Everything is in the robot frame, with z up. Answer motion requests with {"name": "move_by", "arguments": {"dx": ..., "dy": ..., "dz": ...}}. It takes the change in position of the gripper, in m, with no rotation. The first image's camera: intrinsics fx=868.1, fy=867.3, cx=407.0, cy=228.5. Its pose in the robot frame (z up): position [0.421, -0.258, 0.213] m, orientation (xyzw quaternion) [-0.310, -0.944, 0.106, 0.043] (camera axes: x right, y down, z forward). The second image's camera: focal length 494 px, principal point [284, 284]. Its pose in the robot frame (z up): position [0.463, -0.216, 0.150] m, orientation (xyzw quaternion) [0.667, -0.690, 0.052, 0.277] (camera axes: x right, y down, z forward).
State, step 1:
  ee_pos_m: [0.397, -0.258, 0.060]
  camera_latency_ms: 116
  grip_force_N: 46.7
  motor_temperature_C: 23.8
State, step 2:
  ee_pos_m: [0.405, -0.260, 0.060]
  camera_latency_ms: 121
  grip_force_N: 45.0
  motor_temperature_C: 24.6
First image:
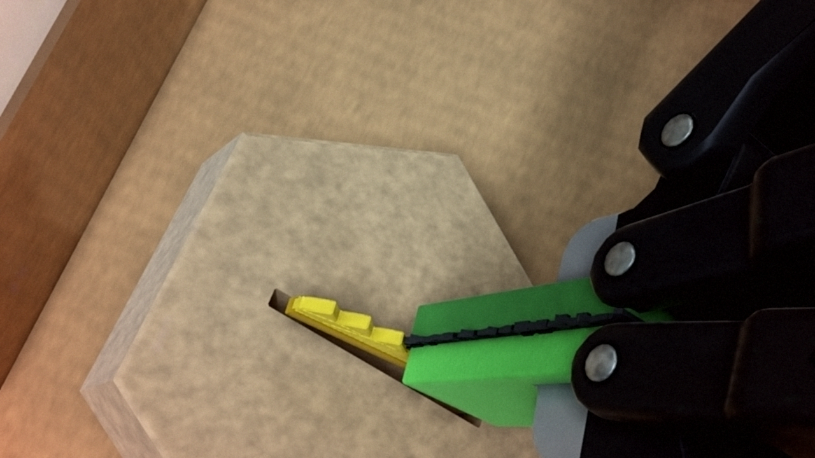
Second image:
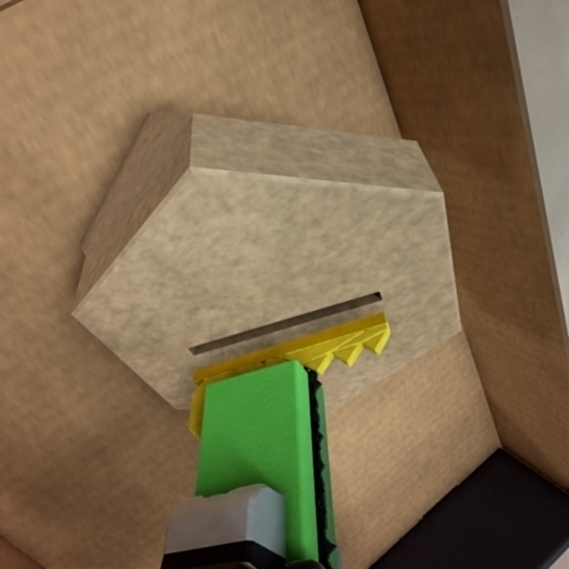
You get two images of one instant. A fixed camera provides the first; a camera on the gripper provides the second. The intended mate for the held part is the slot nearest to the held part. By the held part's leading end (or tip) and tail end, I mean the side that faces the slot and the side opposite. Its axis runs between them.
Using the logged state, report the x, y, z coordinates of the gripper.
[0.405, -0.260, 0.060]
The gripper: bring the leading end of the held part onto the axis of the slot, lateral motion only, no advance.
{"name": "move_by", "arguments": {"dx": 0.000, "dy": 0.000, "dz": 0.000}}
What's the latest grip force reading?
45.0 N
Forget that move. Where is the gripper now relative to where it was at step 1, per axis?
[0.008, -0.002, 0.000]
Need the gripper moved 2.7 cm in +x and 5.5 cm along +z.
{"name": "move_by", "arguments": {"dx": 0.027, "dy": 0.000, "dz": 0.055}}
